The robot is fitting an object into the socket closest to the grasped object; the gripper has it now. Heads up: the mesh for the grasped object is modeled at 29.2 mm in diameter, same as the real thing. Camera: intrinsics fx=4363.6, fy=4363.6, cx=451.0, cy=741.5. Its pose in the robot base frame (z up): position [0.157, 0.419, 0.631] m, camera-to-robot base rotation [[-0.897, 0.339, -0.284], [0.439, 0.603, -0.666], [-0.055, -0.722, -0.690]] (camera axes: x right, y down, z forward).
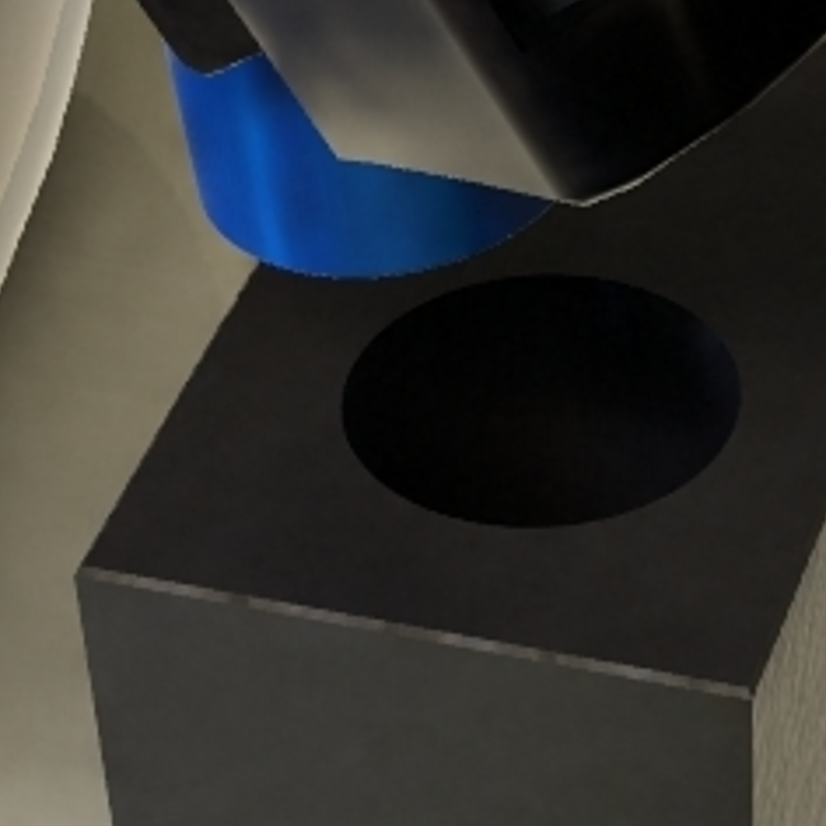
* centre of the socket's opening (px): (540, 397)
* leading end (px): (392, 161)
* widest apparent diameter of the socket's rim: 400 px
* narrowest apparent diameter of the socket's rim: 252 px
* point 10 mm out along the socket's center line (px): (535, 294)
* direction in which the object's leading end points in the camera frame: [0.14, 0.72, 0.68]
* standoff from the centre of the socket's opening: 21.2 mm
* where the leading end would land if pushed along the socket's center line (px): (410, 383)
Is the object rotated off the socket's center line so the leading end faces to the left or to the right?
right
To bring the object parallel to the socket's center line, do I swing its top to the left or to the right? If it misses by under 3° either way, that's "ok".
right
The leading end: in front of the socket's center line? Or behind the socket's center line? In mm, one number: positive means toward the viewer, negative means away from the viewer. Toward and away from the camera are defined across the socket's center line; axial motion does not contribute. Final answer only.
-2.7
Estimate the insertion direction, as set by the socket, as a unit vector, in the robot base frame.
[0.00, 0.00, -1.00]
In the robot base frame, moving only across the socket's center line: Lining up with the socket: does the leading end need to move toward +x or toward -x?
-x
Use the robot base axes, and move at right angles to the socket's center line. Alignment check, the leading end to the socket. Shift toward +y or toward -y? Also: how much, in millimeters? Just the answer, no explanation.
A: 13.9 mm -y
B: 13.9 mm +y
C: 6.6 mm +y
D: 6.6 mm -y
C
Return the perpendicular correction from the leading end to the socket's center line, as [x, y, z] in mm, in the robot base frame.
[-8.1, 6.6, 0.0]
